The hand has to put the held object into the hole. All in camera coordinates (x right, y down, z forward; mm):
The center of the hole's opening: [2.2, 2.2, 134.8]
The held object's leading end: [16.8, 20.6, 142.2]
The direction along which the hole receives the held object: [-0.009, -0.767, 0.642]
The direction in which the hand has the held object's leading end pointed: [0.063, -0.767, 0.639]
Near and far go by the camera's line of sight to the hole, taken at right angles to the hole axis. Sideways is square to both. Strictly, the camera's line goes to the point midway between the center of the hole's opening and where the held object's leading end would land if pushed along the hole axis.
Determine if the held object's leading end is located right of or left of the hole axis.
right
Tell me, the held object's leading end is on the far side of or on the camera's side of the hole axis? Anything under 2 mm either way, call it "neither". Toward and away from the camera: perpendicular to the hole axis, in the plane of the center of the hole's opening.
far side
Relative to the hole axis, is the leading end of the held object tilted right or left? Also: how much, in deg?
right, 4°
